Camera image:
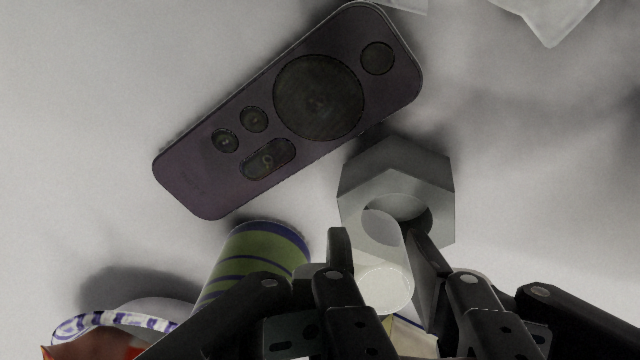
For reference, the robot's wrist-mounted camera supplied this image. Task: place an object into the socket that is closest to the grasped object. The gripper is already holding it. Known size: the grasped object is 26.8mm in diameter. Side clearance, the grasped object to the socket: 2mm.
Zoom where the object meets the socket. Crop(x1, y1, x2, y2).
crop(260, 140, 450, 330)
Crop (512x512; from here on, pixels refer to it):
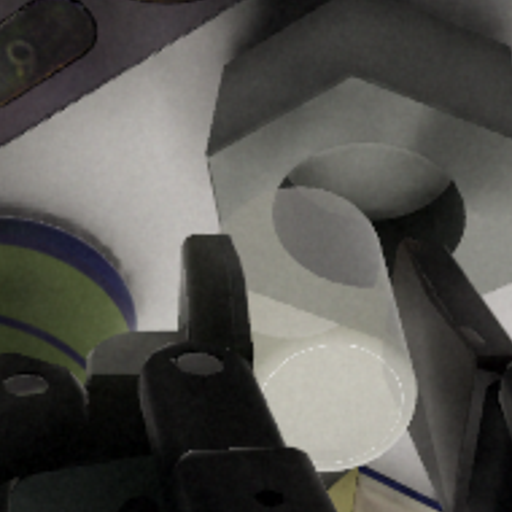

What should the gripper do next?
Tilt the object's back end 11 degrees left and 14 degrees to the far side, pivoting on its leading end. Shift the object 11 mm right. Then push it straight in.

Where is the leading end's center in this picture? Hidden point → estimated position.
x=294, y=264

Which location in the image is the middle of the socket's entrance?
x=367, y=218

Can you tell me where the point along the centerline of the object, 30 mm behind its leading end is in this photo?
x=325, y=379

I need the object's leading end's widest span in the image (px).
174 px

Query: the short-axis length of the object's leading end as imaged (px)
150 px

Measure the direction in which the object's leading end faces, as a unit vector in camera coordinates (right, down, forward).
[-0.03, -0.38, 0.93]

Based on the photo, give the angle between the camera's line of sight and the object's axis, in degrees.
31 degrees

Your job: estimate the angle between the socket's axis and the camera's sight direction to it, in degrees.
41 degrees

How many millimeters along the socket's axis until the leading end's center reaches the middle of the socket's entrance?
12 mm

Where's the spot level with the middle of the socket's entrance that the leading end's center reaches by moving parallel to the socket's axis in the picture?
x=299, y=213
